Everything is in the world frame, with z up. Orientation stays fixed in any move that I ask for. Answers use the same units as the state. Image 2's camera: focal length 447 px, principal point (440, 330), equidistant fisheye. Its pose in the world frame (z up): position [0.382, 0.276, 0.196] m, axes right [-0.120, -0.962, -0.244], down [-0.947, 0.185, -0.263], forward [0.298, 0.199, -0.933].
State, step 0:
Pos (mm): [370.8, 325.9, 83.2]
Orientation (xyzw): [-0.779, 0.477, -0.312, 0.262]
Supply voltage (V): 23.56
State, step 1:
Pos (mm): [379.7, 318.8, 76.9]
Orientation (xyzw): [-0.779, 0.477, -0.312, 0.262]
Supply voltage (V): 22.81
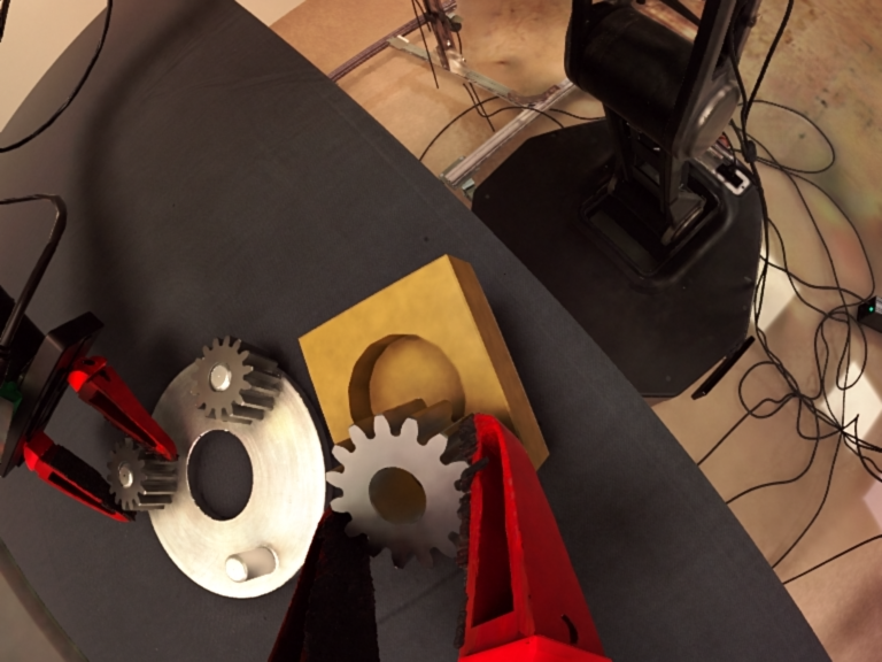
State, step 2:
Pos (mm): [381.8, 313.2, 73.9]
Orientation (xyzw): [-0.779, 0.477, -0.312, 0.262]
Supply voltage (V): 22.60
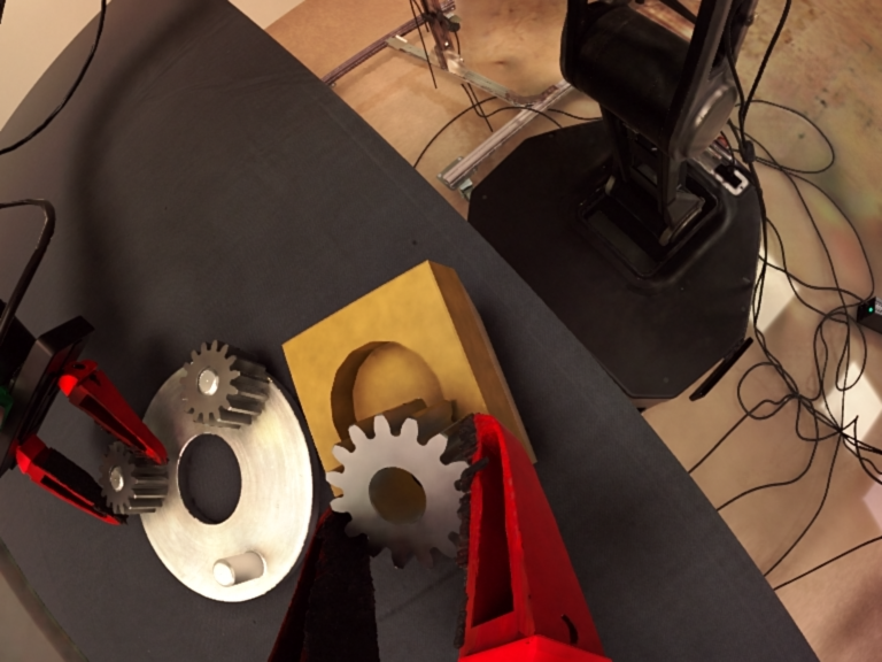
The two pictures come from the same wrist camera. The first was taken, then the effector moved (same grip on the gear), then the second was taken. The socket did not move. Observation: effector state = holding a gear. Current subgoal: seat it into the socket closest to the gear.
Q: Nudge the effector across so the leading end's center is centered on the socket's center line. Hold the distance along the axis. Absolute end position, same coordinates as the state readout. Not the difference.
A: [401.2, 329.5, 74.5]
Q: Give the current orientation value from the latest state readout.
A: [-0.779, 0.477, -0.312, 0.262]
